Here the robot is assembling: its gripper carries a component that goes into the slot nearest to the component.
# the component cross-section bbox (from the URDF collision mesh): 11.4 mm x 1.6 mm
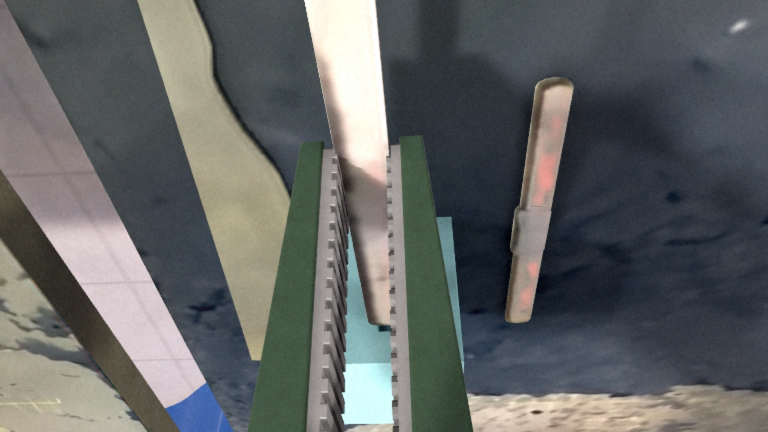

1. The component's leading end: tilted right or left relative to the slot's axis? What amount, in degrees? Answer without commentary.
0.9° right

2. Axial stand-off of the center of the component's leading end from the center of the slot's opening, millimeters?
1.8 mm

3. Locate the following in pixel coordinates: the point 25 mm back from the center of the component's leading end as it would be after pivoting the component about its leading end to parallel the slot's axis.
(381, 274)

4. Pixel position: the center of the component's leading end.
(386, 323)

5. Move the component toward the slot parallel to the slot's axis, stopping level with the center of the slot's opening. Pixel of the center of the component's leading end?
(387, 326)

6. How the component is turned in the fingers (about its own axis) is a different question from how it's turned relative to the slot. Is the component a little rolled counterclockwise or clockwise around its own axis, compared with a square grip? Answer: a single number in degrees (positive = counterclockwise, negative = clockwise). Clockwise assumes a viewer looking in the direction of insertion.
2.1

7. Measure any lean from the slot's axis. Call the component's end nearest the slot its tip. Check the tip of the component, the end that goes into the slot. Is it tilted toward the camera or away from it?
Away from it

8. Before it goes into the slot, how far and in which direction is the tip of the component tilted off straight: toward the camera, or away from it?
7.6° away from the camera

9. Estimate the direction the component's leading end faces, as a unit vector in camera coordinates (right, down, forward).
[0.07, 0.59, 0.80]

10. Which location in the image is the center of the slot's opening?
(397, 327)

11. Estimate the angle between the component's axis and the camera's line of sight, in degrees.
26.6

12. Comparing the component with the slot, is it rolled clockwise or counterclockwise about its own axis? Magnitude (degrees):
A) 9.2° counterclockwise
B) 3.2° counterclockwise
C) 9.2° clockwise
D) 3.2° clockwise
B

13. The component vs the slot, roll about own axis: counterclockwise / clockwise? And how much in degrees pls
3.2° counterclockwise

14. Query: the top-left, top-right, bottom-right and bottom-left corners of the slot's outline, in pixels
(377, 324), (417, 323), (417, 330), (377, 331)
